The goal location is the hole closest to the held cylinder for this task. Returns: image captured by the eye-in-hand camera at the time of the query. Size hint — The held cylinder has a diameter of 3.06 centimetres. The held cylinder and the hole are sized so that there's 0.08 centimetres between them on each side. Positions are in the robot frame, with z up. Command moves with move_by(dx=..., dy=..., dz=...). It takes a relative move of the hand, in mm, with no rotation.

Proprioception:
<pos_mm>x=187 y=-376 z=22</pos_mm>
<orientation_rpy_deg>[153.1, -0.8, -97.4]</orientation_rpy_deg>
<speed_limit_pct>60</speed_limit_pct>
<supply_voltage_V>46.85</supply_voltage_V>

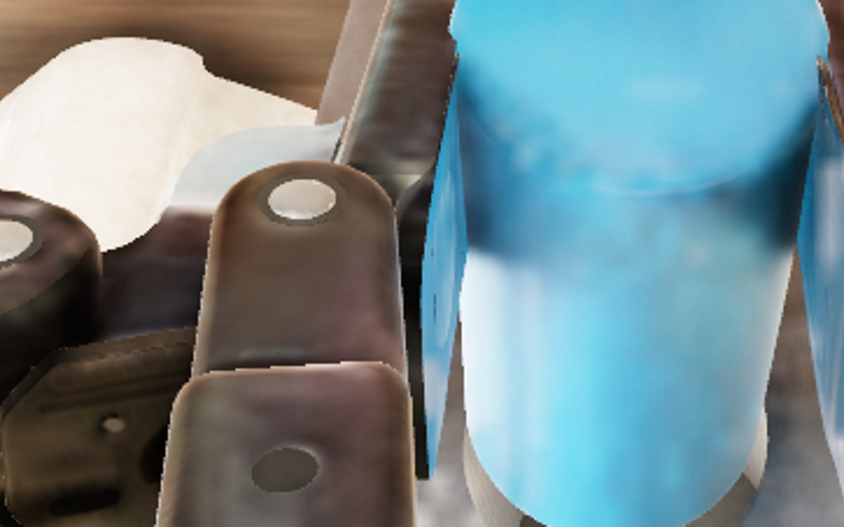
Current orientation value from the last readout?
[153.1, -0.8, -97.4]
